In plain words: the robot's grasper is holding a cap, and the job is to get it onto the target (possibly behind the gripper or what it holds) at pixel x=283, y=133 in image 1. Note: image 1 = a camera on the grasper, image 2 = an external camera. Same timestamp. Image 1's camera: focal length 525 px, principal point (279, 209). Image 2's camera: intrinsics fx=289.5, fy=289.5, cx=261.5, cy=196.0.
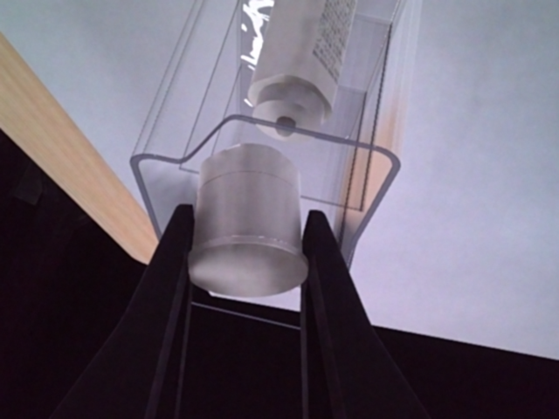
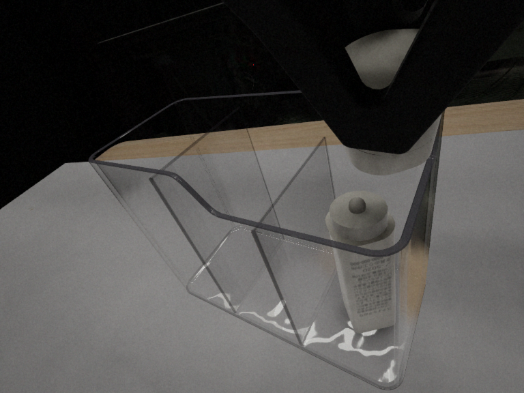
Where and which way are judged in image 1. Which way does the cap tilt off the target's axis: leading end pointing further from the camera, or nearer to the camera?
further

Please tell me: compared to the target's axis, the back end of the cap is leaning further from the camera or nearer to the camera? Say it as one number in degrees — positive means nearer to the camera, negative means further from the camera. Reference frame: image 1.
+9

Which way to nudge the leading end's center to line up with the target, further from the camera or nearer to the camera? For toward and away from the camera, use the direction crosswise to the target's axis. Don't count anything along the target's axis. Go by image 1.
further

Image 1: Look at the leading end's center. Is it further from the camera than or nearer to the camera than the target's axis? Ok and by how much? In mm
nearer, 8 mm

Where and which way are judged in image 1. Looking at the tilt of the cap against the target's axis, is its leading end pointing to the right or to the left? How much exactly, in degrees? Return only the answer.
left, 11°

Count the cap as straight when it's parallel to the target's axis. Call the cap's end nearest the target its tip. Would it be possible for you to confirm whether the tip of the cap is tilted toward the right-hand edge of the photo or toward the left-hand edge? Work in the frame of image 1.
It is tilted toward the left-hand edge.

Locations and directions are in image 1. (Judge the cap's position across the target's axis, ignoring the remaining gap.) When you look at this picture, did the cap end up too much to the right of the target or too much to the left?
left

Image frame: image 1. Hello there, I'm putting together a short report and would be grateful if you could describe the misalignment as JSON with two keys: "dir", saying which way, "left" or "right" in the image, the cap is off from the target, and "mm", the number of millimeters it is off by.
{"dir": "left", "mm": 5}

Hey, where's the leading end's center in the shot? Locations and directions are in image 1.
(249, 175)

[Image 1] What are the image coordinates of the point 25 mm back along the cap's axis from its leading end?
(246, 268)

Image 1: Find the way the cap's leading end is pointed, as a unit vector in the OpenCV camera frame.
[0.00, -0.84, 0.54]

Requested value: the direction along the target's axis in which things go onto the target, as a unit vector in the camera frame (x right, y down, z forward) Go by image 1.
[0.22, -0.88, 0.42]

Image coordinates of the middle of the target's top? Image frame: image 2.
(356, 199)

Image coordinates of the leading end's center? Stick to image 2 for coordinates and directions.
(385, 144)

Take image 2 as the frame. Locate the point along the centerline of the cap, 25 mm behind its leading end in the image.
(393, 63)

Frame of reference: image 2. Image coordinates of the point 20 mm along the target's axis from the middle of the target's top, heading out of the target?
(351, 148)

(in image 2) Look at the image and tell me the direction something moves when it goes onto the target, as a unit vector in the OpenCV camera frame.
[0.27, 0.76, 0.59]

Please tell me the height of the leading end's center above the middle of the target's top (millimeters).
19 mm

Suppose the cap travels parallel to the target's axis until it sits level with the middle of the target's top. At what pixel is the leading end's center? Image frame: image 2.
(386, 194)

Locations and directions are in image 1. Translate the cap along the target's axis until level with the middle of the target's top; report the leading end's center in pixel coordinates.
(267, 112)

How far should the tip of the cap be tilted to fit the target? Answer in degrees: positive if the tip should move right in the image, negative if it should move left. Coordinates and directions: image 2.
+4°
